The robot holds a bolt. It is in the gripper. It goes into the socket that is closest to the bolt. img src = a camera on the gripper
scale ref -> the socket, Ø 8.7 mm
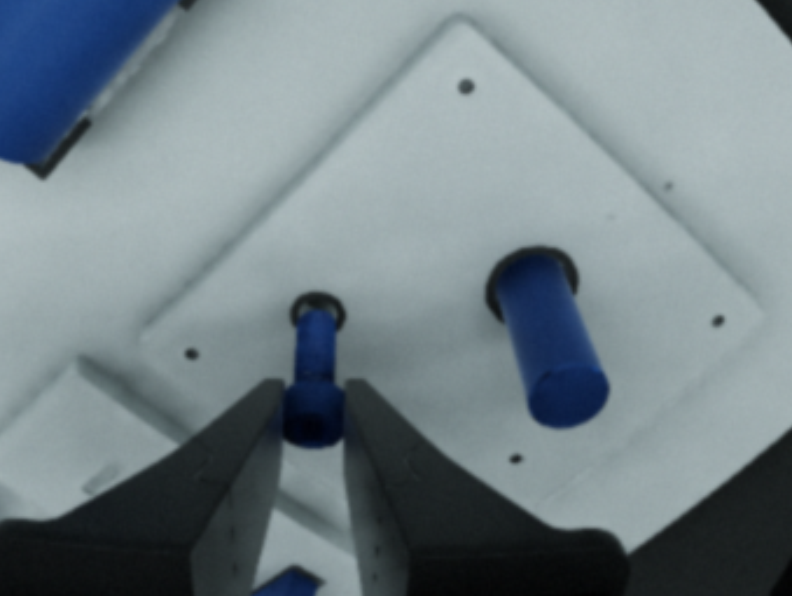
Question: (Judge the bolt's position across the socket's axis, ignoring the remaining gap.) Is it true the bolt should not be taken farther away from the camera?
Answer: No

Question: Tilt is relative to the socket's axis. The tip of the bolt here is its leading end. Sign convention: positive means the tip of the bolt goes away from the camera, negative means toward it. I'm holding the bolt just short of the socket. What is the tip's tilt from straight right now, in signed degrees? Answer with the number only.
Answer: -15

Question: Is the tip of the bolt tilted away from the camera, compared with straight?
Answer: No
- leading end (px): (316, 322)
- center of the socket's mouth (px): (317, 315)
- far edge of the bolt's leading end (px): (315, 335)
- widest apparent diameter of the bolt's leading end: 39 px
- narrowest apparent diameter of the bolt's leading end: 25 px
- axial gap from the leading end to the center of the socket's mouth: 12.7 mm
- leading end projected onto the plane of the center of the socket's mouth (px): (318, 291)
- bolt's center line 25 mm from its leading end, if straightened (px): (312, 394)
